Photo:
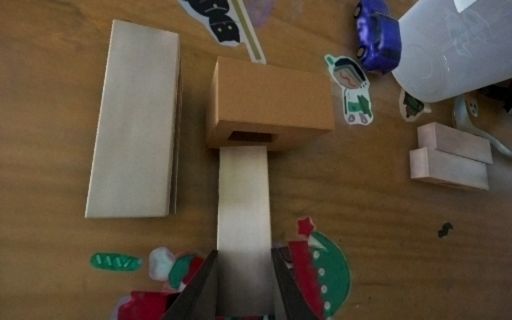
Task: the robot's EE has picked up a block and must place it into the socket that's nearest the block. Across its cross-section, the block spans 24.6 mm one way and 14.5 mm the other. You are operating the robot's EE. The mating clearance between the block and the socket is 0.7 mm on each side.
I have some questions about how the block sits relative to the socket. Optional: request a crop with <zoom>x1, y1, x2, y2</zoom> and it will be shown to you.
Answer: <zoom>100, 20, 400, 320</zoom>
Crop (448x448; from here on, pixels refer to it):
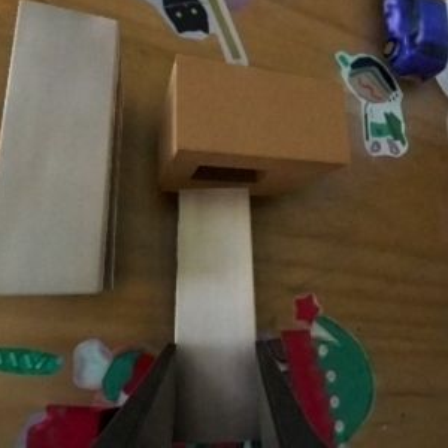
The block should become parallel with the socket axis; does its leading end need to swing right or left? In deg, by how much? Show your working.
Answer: Leading end at (214, 195)
50 mm back along its center line: (216, 341)
If it were straight, that would be at (217, 338)
The difference has a component of 0.9 px left
At about 3.04 px/mm, that's 0.9 / 3.04 = 0.3 mm
Its back end leans asin(0.3 / 50) = 0° that way
So: 0 degrees
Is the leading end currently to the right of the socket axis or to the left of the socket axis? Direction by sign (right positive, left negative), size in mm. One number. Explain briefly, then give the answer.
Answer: Leading end at (214, 195), socket at (230, 175)
Gap along the axis ≈ 5.0 mm
Pushed straight in, it lands at (214, 182)
Its miss has a component of 16.7 px left
Scale that way ≈ 2.78 px/mm
Offset = 16.7 / 2.78 = 6.0 mm
So: -6.0
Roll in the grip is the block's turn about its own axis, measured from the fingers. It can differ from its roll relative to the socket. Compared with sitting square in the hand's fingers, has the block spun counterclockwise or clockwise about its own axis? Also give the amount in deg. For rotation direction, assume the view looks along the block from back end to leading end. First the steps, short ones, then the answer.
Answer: Across its leading end, its midline runs from (181, 195) to (247, 194)
Square in the fingers, that would run from (181, 196) to (247, 194)
So it's rolled about 1° clockwise
So: clockwise, 1 degree
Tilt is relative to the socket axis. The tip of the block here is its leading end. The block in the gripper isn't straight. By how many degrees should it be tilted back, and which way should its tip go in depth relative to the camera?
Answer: 9°, tip toward the camera
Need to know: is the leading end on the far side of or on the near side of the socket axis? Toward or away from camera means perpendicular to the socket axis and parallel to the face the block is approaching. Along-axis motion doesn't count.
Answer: far side
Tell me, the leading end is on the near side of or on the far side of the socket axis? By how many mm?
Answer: far side, 8.5 mm
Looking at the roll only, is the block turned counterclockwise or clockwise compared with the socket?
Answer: counterclockwise
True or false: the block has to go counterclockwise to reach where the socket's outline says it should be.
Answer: False.
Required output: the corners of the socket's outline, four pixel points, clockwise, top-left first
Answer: (199, 165), (274, 170), (256, 183), (189, 179)
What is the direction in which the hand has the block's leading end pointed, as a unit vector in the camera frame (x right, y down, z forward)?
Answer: [-0.03, -0.94, 0.34]
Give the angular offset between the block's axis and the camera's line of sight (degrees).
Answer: 68 degrees
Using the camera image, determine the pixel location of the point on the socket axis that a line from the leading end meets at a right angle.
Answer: (231, 189)
